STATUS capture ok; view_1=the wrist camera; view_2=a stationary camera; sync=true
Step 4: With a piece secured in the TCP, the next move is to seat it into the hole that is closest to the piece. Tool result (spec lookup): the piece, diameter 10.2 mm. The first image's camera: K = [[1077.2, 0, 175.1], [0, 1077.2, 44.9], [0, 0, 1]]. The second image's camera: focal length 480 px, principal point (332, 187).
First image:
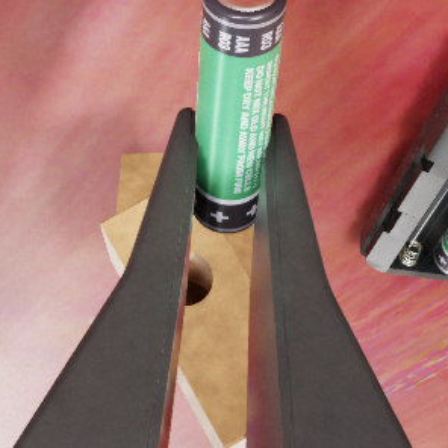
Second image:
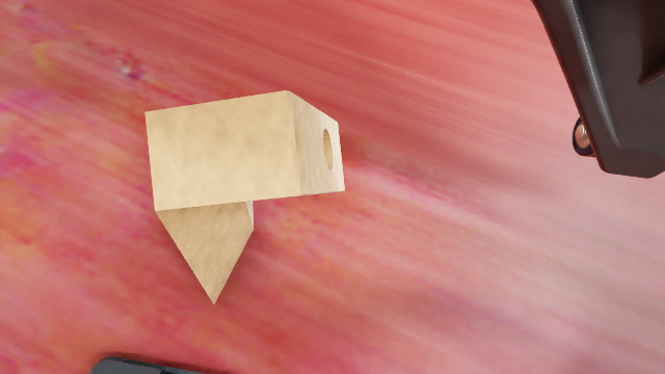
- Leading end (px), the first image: (225, 212)
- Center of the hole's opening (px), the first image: (185, 278)
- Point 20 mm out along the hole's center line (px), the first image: (184, 252)
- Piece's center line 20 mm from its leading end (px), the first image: (233, 122)
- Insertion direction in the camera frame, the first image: [0.02, 0.43, 0.90]
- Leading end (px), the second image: (578, 132)
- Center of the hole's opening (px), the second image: (328, 149)
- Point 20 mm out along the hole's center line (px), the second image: (405, 139)
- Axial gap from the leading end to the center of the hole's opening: 58.2 mm
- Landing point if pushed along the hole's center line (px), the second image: (324, 162)
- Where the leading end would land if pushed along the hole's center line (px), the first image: (219, 297)
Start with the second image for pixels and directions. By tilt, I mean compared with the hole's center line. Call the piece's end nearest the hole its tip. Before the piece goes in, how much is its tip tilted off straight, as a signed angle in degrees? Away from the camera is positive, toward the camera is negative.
-15°
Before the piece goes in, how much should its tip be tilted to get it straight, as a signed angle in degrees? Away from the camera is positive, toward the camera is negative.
+15°
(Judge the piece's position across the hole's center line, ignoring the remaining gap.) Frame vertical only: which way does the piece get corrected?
Toward the top
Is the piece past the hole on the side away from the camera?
No
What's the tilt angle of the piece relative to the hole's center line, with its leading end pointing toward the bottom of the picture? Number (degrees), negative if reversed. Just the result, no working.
-13
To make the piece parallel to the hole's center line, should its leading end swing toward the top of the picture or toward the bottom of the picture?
Down
